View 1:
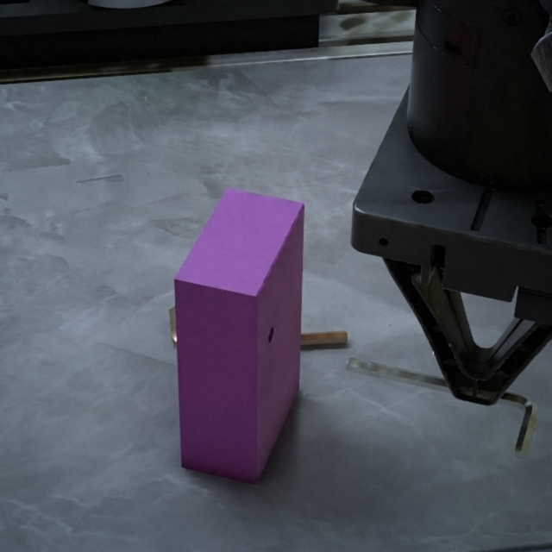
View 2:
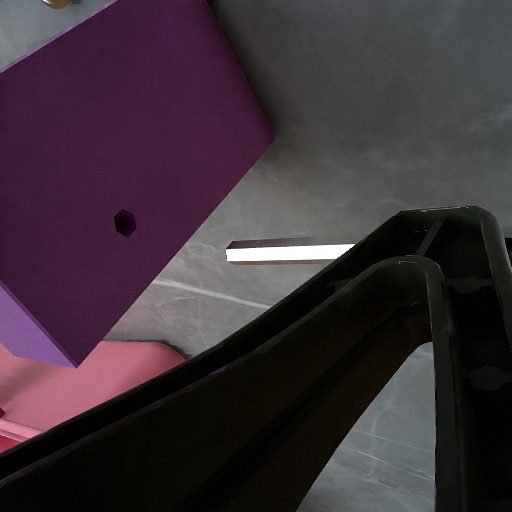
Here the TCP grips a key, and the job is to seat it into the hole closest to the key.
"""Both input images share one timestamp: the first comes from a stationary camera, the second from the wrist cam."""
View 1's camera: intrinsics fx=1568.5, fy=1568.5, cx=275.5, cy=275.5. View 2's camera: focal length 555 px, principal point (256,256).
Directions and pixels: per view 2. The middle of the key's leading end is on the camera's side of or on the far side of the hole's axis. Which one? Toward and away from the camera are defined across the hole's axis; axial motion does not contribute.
Far side

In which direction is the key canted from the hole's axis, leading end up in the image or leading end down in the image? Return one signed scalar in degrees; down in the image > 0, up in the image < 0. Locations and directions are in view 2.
-1

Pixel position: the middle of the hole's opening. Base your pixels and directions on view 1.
(270,335)

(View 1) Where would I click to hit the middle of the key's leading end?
(347,363)

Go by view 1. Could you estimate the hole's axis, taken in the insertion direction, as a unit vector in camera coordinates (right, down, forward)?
[-0.95, -0.20, 0.23]

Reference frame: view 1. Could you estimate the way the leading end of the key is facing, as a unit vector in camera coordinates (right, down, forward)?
[-0.95, -0.20, 0.24]

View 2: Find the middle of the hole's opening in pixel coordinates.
(125,223)

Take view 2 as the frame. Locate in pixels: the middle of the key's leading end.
(231,253)

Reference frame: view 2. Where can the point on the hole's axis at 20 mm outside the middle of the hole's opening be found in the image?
(188,216)

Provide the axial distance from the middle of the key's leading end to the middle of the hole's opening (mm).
28

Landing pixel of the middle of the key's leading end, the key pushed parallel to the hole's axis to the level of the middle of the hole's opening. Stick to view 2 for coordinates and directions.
(139,256)

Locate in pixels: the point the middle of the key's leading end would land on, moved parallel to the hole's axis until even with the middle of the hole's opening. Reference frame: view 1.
(263,345)

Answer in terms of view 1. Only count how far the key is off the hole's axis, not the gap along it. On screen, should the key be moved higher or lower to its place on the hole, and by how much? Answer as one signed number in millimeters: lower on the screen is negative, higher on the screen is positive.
+4 mm

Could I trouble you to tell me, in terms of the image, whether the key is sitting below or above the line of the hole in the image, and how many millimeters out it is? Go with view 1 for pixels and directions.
Below, 4 mm
